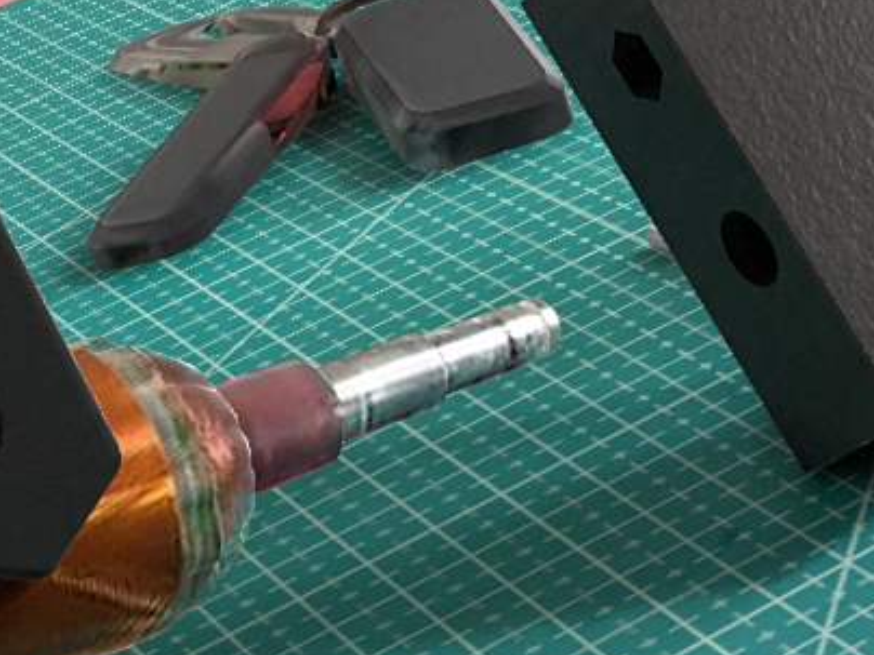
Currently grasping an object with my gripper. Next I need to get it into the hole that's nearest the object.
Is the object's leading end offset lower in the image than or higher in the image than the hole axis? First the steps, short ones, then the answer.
Leading end at (546, 324), hole at (749, 248)
Gap along the axis ≈ 30.8 mm
Pushed straight in, it lands at (749, 209)
Its miss has a component of 34.3 px toward the top of the picture
Scale that way ≈ 8.49 px/mm
Offset = 34.3 / 8.49 = 4.0 mm
=> Higher
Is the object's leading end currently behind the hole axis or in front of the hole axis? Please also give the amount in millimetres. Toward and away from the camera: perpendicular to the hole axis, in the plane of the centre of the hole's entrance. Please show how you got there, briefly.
Leading end at (546, 324), hole at (749, 248)
Gap along the axis ≈ 30.8 mm
Pushed straight in, it lands at (749, 209)
Its miss has a component of 20.4 px toward the viewer
Scale that way ≈ 4.39 px/mm
Offset = 20.4 / 4.39 = 4.6 mm
=> 4.6 mm in front
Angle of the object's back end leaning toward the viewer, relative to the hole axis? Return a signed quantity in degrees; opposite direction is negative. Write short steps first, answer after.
If it were straight, the object would be seen about 63° from end-on
It's seen about 55° from end-on
Its back end leans 63 - 55 = 8° toward the viewer, so its leading end points away from the viewer
=> 8
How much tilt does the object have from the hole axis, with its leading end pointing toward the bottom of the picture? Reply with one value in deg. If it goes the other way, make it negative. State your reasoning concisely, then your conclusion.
Leading end at (546, 324)
50 mm back along its center line: (176, 462)
If it were straight, that would be at (178, 532)
The difference has a component of 61.4 px toward the top of the picture
At about 9.56 px/mm, that's 61.4 / 9.56 = 6.4 mm
Its back end leans asin(6.4 / 50) = 7° that way, so its leading end points toward the bottom of the picture
=> 7
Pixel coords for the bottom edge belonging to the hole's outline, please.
(770, 286)
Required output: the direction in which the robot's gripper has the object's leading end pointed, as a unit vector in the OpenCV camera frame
[0.79, -0.26, 0.56]
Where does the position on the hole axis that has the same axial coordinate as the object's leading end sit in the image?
(547, 364)
